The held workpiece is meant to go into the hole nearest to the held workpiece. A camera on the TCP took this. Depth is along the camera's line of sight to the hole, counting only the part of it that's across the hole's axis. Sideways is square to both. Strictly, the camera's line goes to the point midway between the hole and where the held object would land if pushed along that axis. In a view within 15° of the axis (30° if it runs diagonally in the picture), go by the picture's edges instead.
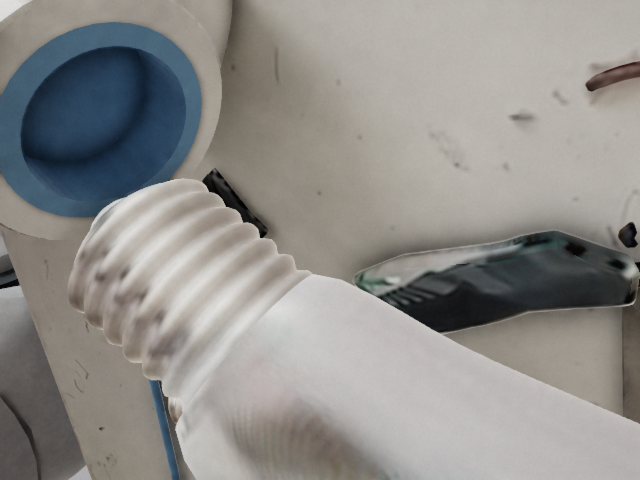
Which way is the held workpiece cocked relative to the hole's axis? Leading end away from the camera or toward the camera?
toward
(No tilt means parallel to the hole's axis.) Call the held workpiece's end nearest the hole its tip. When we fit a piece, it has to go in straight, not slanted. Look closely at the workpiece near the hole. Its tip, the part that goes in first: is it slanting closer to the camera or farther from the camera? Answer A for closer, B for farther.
A
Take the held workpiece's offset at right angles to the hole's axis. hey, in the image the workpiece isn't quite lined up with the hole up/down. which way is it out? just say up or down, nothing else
down
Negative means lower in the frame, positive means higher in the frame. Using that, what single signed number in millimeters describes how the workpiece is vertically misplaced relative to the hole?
-10.3 mm
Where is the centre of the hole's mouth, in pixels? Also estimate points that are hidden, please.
(113, 130)
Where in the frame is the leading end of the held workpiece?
(111, 216)
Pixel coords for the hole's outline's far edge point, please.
(154, 176)
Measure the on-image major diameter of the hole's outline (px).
174 px
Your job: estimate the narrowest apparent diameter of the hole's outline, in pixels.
144 px
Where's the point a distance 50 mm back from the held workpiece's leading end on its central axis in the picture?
(349, 431)
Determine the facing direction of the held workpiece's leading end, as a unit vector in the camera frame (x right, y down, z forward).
[-0.76, -0.63, 0.16]
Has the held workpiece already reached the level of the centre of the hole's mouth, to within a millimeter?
no
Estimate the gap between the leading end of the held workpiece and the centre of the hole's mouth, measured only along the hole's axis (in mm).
12.7 mm
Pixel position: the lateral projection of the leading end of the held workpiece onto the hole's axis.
(156, 169)
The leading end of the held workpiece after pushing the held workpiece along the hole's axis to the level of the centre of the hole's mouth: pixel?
(71, 174)
